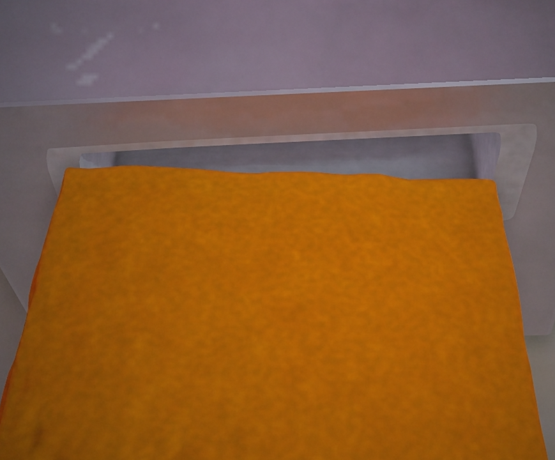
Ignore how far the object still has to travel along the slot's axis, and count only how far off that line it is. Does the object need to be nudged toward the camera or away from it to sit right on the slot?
Away from it
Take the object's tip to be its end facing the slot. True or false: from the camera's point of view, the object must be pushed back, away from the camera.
True
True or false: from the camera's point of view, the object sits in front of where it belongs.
True
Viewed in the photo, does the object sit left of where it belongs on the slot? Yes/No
Yes
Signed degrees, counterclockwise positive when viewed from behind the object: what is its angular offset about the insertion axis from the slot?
-7
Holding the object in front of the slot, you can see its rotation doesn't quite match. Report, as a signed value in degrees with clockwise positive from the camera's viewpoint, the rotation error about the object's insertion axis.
+7 degrees
